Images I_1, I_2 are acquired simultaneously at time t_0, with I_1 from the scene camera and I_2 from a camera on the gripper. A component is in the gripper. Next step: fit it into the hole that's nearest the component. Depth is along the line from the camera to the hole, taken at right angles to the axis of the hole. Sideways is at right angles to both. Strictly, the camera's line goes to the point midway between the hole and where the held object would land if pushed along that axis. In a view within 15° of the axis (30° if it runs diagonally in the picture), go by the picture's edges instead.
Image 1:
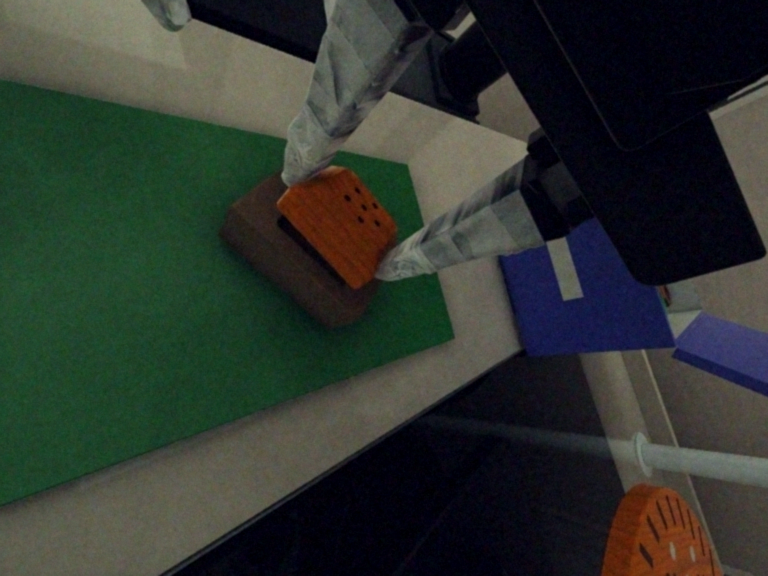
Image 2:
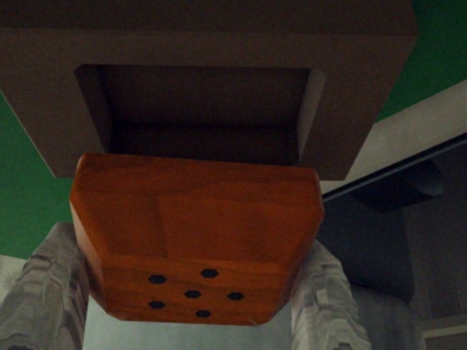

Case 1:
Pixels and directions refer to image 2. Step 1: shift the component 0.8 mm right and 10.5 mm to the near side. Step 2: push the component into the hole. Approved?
Not yet. Swing the component's rear end 15 degrees to the far side, pivoting on its leading end. Roll it 5 degrees counterclockwise, as seen from its rear end. Then make that move, and slide it straight in.
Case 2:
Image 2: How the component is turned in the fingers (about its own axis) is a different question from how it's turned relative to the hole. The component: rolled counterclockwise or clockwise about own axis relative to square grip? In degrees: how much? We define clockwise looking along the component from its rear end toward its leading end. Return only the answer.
Clockwise, 1 degree
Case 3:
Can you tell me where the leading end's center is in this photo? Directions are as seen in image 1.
[335, 233]
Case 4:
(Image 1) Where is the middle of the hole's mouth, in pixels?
[333, 234]
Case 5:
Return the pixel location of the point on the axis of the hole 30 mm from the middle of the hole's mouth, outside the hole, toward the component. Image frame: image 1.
[367, 206]
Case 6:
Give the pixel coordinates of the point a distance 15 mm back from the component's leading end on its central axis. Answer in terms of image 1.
[357, 213]
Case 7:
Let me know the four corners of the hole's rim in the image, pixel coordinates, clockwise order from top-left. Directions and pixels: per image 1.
[273, 222], [321, 180], [381, 243], [347, 290]
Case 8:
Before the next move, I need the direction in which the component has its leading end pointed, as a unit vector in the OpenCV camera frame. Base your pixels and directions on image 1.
[-0.69, 0.42, 0.59]
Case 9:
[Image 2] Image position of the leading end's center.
[196, 212]
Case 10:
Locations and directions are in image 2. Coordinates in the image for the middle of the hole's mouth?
[203, 123]
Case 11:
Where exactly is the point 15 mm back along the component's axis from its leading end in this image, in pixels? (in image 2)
[193, 275]
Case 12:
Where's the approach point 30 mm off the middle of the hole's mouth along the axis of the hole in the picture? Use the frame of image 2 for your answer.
[199, 265]
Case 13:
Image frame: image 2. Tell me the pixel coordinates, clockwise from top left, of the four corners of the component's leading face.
[83, 145], [316, 163], [281, 263], [98, 253]
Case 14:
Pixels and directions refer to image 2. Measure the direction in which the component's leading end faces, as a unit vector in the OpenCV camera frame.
[-0.01, -0.74, 0.67]
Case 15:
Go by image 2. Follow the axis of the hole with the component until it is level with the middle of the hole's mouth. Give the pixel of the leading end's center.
[198, 148]
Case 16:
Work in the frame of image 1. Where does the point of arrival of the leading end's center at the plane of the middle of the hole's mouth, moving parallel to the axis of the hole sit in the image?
[320, 245]
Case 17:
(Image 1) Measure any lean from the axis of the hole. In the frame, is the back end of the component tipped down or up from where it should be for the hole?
up
